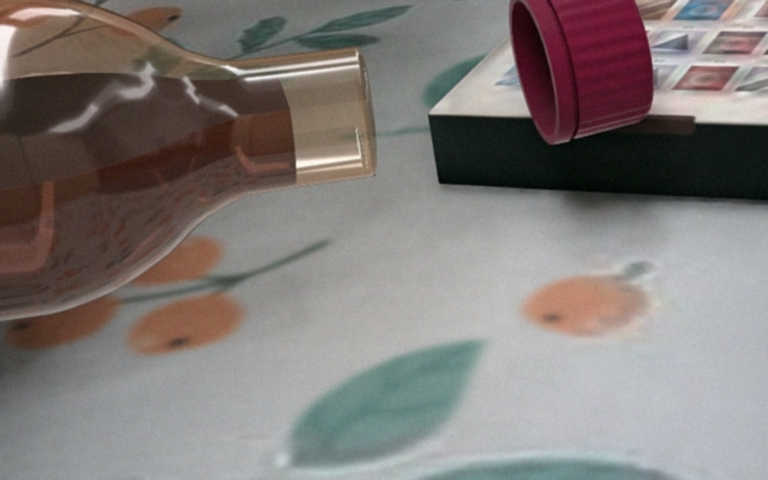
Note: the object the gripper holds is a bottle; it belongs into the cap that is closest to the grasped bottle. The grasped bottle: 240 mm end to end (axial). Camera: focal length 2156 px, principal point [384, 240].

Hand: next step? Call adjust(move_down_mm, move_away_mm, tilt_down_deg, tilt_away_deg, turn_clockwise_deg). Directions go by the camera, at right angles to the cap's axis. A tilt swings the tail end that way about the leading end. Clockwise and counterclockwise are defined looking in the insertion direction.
adjust(-0.1, 0.3, 7, -2, 0)
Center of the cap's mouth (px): [534, 68]
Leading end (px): [366, 111]
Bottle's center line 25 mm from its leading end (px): [237, 127]
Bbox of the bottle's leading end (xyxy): [355, 46, 378, 176]
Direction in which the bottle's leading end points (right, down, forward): [0.98, -0.13, 0.12]
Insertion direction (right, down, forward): [0.96, -0.25, 0.15]
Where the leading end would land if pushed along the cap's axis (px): [534, 68]
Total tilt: 7 deg
